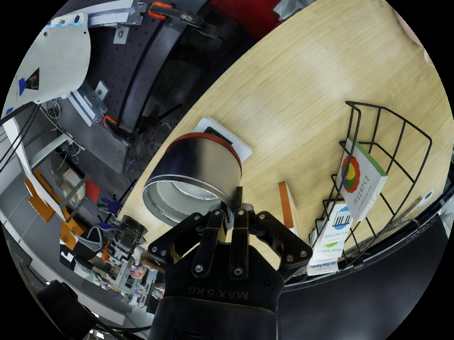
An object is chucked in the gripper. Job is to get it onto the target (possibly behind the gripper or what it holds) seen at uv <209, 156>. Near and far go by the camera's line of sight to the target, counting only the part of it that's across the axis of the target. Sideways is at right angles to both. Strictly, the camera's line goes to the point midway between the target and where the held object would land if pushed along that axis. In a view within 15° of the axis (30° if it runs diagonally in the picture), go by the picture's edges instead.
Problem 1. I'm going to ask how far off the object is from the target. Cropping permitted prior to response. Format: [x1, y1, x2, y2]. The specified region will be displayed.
[130, 90, 300, 260]
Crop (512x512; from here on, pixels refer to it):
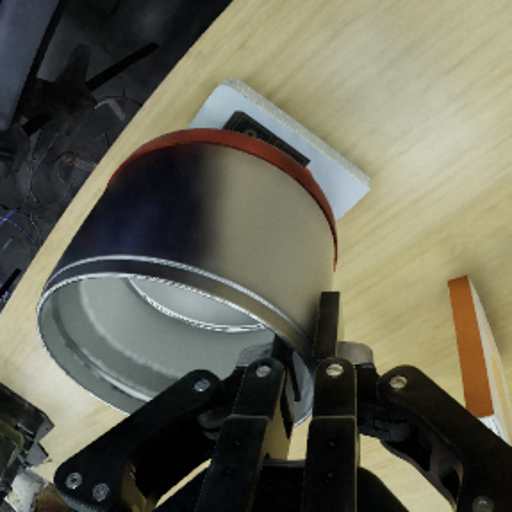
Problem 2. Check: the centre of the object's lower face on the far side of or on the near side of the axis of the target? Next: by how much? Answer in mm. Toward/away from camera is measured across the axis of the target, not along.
4.4 mm to the far side
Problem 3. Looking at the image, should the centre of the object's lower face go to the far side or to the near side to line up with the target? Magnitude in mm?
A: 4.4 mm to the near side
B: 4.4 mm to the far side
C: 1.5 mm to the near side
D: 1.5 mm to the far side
A
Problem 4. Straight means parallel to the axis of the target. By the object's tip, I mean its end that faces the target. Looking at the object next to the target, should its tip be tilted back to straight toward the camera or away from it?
Its tip should be tilted back away from the camera.
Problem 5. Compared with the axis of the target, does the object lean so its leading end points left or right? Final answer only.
Left
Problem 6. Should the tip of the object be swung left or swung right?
It should be swung right.
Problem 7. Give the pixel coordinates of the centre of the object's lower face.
(220, 226)
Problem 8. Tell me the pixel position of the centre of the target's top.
(240, 202)
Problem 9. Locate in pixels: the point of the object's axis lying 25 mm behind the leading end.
(208, 262)
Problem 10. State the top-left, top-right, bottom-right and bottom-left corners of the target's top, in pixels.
(221, 78), (371, 189), (257, 298), (130, 214)
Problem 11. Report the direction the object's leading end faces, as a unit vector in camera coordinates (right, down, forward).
[0.13, -0.68, 0.72]
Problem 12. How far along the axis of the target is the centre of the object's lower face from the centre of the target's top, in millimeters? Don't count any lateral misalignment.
19.5 mm
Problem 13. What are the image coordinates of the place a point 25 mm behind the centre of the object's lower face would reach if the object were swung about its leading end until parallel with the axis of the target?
(206, 257)
